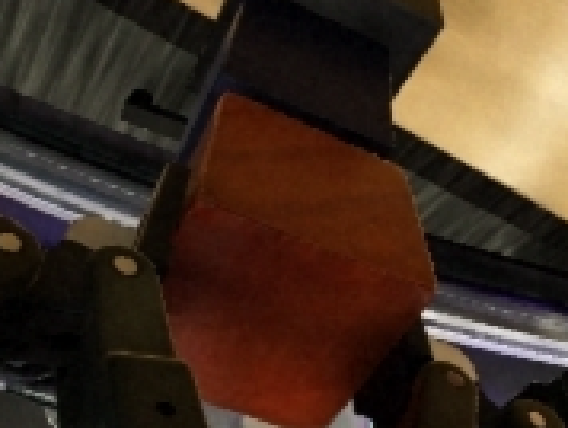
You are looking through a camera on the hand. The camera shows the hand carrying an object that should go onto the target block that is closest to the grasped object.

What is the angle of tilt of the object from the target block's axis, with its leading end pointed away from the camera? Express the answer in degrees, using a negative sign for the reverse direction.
+14
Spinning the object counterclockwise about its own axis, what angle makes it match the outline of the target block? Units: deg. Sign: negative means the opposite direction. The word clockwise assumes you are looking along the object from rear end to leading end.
0
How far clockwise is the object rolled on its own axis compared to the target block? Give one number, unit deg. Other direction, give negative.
0
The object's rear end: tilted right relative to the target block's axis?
yes
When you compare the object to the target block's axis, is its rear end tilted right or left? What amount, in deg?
right, 4°
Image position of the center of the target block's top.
[269, 174]
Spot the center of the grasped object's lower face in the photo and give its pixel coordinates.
[273, 206]
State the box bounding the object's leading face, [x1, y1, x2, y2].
[152, 85, 405, 303]
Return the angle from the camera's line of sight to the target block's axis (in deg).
44°
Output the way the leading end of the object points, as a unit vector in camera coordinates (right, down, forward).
[-0.01, -0.34, 0.94]
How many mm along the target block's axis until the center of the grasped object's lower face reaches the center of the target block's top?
11 mm
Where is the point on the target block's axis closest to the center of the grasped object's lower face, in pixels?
[264, 202]
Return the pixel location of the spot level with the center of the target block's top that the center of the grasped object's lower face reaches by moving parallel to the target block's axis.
[278, 178]
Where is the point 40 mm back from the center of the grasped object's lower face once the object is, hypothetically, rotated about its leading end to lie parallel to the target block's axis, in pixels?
[251, 334]
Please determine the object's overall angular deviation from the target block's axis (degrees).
15°
